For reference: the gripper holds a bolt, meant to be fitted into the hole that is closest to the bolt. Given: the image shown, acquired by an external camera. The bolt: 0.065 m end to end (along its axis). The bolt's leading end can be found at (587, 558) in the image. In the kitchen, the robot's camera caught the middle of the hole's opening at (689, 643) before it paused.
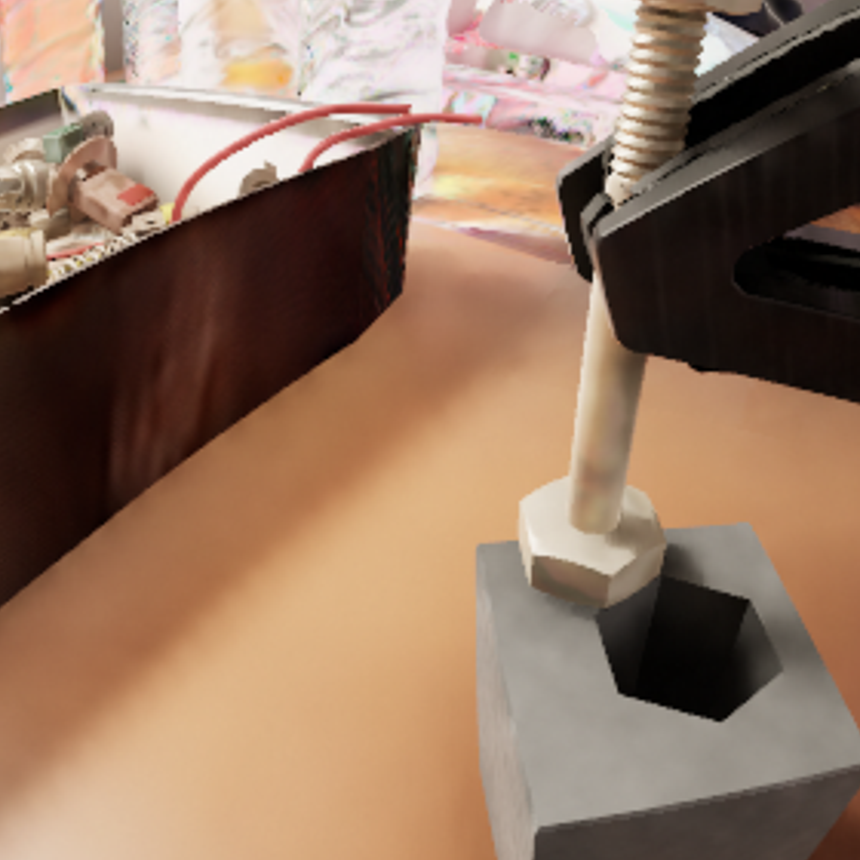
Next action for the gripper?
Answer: Move the bolt 13.0 mm right and 9.1 mm closer to the camera. Then push it straight in.
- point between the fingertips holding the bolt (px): (601, 252)
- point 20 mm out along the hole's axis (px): (732, 499)
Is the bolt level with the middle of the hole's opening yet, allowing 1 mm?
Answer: yes
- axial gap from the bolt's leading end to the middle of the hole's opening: 0.4 mm
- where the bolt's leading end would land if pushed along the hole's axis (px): (586, 560)
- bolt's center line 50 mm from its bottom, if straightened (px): (660, 108)
